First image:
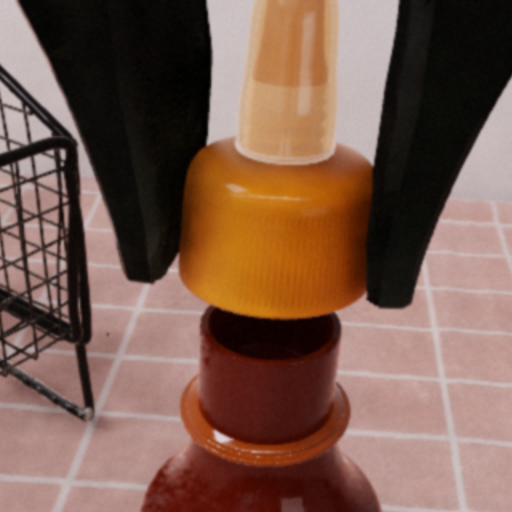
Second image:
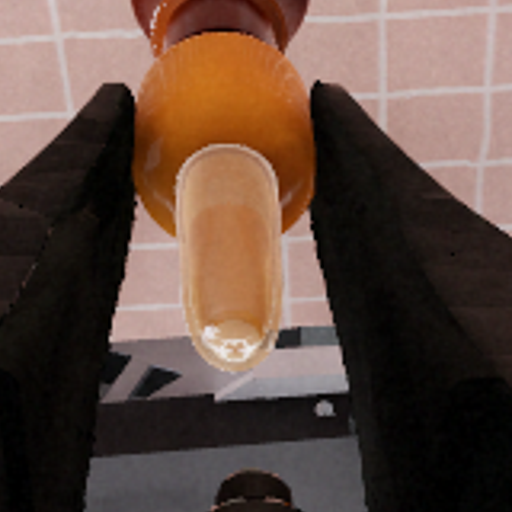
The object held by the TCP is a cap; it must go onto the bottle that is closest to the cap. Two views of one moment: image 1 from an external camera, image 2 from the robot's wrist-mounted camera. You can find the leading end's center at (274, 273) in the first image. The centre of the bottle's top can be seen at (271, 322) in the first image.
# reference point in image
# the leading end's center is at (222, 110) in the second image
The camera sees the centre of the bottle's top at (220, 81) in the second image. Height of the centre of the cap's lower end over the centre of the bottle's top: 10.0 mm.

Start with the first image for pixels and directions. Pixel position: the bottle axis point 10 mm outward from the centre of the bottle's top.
(273, 273)

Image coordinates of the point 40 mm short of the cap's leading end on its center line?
(289, 27)

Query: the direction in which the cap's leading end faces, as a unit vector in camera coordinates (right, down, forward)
[-0.05, 0.89, 0.46]

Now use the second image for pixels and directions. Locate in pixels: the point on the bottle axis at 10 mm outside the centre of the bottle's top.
(220, 110)

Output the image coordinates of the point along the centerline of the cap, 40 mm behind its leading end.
(225, 279)

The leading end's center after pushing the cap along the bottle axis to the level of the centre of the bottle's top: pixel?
(222, 81)

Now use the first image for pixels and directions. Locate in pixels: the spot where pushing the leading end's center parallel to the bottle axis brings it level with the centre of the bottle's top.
(272, 322)

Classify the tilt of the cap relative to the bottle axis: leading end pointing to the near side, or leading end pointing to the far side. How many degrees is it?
Near side, 3.5°

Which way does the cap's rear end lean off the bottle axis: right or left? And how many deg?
Right, 0.5°

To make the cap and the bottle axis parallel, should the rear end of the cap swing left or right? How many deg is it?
Left, 0.5°

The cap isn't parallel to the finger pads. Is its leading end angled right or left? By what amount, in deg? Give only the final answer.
Left, 0.3°

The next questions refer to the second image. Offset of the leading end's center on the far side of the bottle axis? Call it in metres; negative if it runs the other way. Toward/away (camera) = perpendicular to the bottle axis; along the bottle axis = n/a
-0.0001
